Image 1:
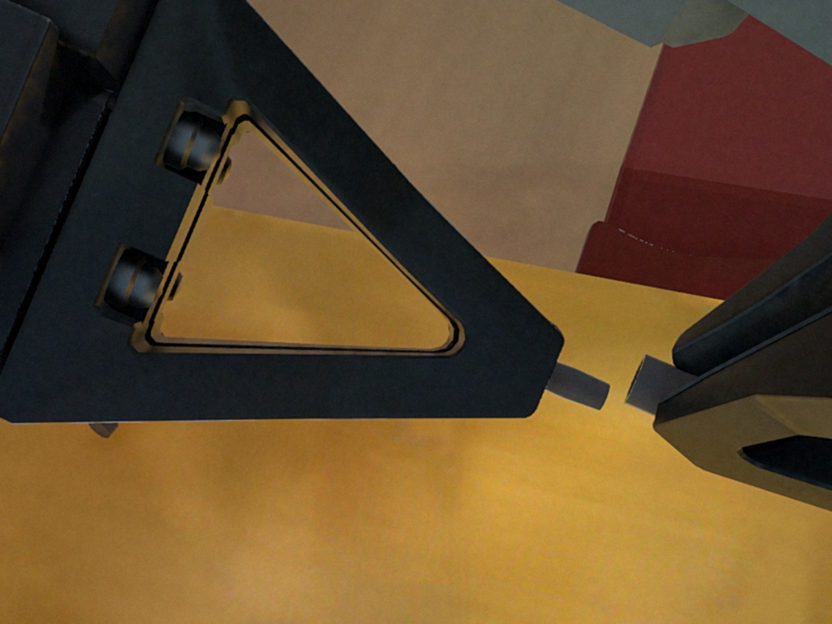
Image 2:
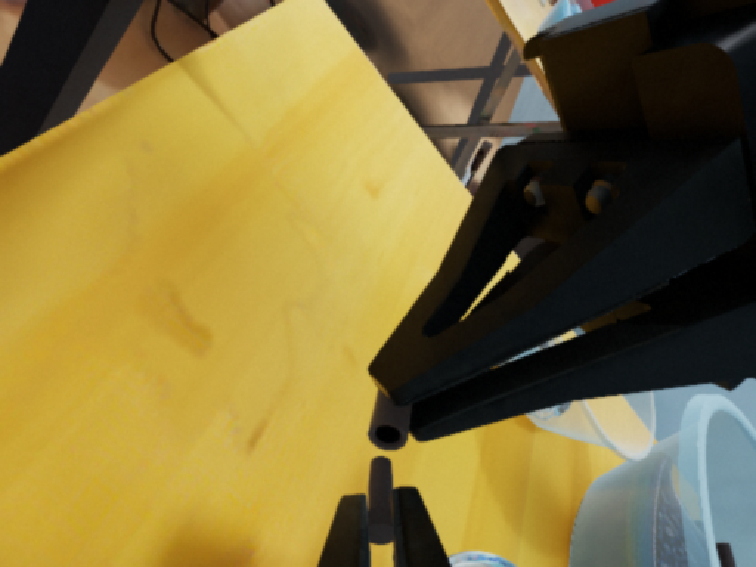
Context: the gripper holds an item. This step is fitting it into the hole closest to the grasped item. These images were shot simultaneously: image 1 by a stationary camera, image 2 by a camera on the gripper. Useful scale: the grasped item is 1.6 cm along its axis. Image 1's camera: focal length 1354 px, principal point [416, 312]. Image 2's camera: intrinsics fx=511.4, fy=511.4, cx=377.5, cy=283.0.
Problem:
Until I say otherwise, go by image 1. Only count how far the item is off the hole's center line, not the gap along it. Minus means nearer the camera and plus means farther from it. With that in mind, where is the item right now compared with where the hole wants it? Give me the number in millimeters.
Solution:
+0.9 mm

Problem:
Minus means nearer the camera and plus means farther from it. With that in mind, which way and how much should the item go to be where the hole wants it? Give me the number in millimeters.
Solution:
-0.9 mm

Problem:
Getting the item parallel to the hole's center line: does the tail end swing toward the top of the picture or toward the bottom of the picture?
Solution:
up

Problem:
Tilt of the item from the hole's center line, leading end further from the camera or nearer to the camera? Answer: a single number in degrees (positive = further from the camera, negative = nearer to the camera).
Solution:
9.3

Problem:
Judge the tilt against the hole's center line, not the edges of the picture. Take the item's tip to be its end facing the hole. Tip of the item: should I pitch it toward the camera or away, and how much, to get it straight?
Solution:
Toward, 9.3°
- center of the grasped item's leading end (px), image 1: [604, 397]
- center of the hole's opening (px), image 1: [635, 379]
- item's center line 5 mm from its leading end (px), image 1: [575, 385]
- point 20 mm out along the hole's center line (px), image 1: [518, 328]
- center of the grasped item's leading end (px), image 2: [380, 463]
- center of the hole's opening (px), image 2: [387, 436]
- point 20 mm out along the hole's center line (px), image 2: [369, 520]
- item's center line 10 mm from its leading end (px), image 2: [380, 505]
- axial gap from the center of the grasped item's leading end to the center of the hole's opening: 3.3 mm
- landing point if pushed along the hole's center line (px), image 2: [383, 451]
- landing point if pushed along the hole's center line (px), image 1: [623, 405]
